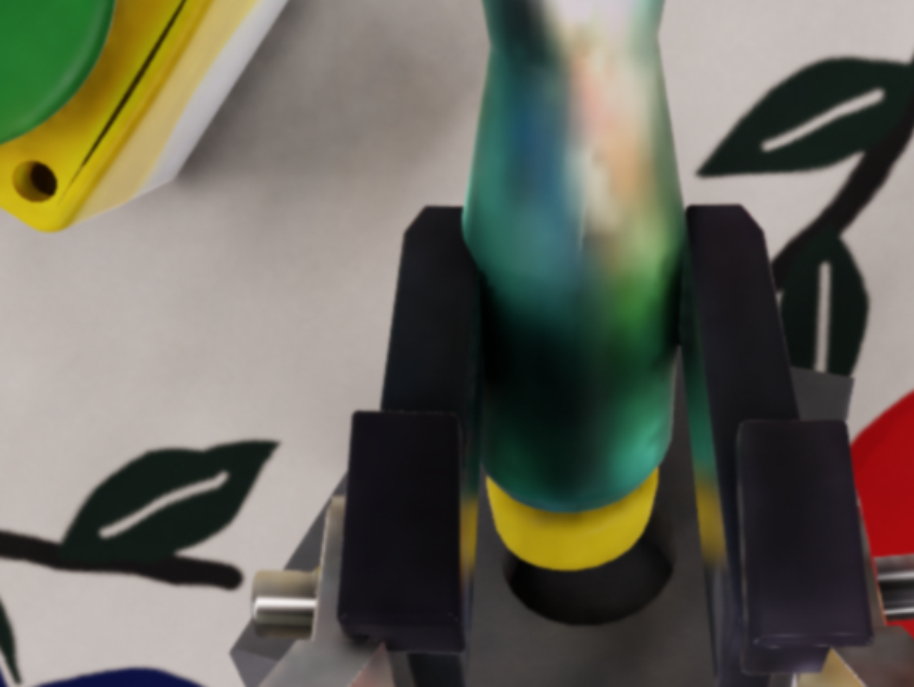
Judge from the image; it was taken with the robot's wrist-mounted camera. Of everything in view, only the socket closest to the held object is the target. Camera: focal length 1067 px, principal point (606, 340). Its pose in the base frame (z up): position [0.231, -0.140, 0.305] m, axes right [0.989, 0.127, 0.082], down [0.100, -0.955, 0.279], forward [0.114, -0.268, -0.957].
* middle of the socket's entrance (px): (588, 547)
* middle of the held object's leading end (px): (572, 521)
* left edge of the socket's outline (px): (498, 555)
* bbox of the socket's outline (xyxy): [500, 479, 676, 625]
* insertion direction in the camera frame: [0.04, 0.75, 0.67]
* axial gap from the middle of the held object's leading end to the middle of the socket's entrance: 8.9 mm
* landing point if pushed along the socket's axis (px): (576, 558)
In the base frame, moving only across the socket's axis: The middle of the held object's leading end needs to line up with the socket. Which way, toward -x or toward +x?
+x
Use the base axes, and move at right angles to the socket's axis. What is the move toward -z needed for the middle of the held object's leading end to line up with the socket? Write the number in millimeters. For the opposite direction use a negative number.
1.5
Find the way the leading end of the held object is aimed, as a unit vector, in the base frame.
[0.17, -0.94, -0.28]
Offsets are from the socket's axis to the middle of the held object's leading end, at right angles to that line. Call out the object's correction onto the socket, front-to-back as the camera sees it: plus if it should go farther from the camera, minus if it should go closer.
+1.8 mm
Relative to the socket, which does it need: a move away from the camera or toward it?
away
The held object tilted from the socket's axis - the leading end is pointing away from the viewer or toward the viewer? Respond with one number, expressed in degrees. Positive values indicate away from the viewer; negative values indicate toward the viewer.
-9.0
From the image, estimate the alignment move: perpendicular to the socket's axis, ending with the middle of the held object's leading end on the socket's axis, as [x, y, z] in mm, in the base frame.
[2.0, 1.2, -1.5]
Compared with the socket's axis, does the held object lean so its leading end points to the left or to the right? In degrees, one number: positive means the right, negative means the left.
-1.0
